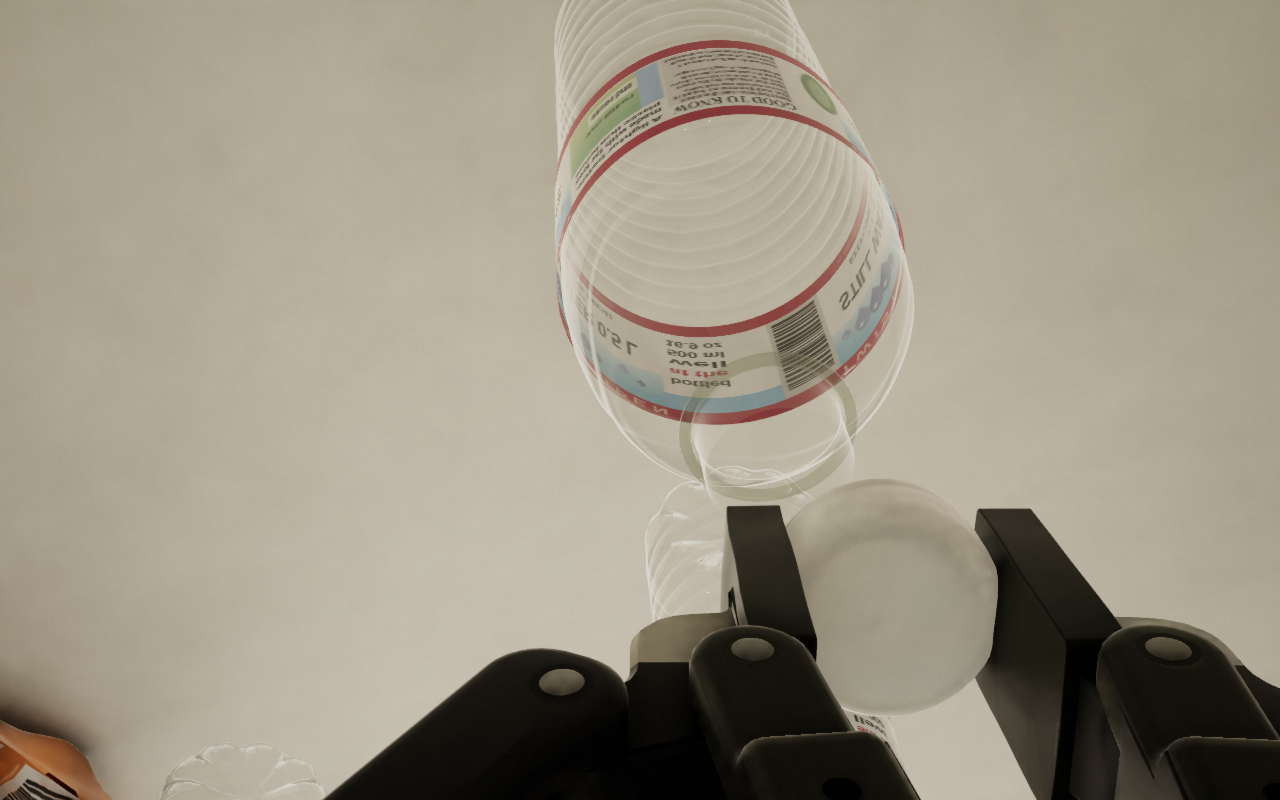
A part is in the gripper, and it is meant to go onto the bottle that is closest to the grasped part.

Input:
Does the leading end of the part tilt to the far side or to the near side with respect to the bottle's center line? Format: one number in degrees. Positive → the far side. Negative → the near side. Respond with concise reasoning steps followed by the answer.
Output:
If it were straight, the part would be seen about 44° from end-on
It's seen about 24° from end-on
Its back end leans 44 - 24 = 20° to the near side, so its leading end points to the far side
Answer: 20
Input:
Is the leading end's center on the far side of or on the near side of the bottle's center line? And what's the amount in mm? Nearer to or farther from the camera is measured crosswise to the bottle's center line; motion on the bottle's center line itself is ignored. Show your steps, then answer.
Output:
Leading end at (874, 582), bottle at (779, 470)
Gap along the axis ≈ 28.0 mm
Pushed straight on, it lands at (830, 454)
Its miss has a component of 0.1 px to the near side
Scale that way ≈ 5.33 px/mm
Offset = 0.1 / 5.33 = 0.0 mm
Answer: 0.0 mm
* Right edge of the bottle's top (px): (853, 447)
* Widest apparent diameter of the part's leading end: 221 px
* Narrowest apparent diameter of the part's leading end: 203 px
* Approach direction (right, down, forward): [-0.08, -0.56, 0.83]
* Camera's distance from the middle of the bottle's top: 19.3 cm
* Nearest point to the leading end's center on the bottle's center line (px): (817, 599)
